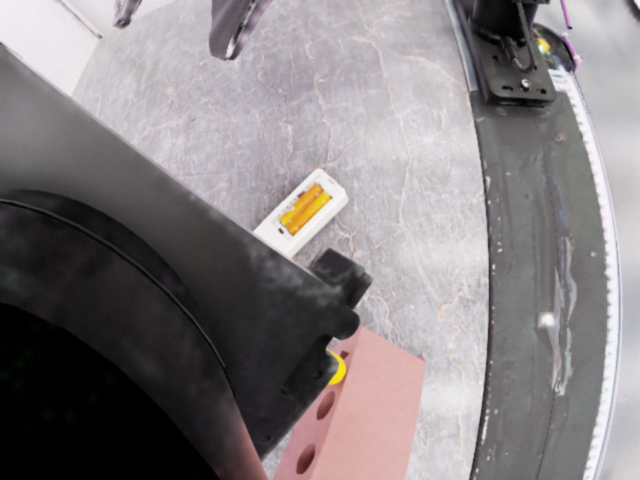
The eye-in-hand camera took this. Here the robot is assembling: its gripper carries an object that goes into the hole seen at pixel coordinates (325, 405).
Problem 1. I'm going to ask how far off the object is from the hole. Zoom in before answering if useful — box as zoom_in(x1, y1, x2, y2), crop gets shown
zoom_in(280, 320, 410, 450)
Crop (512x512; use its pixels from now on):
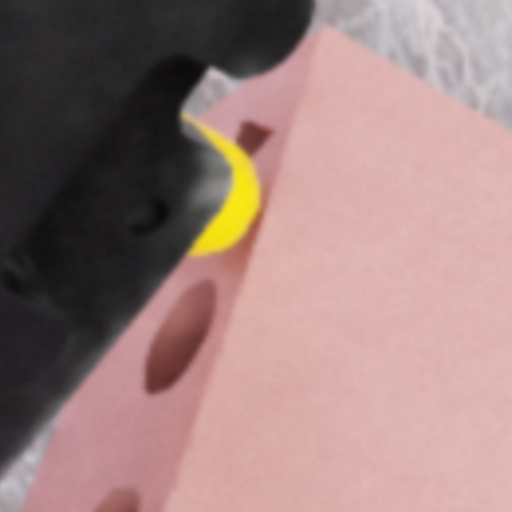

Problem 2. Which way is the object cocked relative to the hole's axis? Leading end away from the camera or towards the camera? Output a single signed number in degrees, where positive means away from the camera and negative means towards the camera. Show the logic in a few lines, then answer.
Leading end at [238, 216]
10 mm back along its center line: [183, 186]
If it were straight, that would be at [176, 183]
The difference has a component of 5.2 px towards the camera
At about 2.27 px/mm, that's 5.2 / 2.27 = 2.3 mm
Its tail end leans asin(2.3 / 10) = 13° that way, so its leading end points away from the camera
=> +13

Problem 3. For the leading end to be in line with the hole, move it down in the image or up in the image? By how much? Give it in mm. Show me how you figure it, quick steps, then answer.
Leading end at [238, 216], hole at [179, 336]
Gap along the axis ≈ 1.6 mm
Pushed straight in, it lands at [248, 221]
Its miss has a component of 133.7 px up in the image
Scale that way ≈ 7.21 px/mm
Offset = 133.7 / 7.21 = 18.5 mm
=> down, 18.5 mm
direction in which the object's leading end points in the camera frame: [0.76, 0.59, 0.29]
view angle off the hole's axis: 69°
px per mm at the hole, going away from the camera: 2.6
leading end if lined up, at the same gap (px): [169, 331]
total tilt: 13°
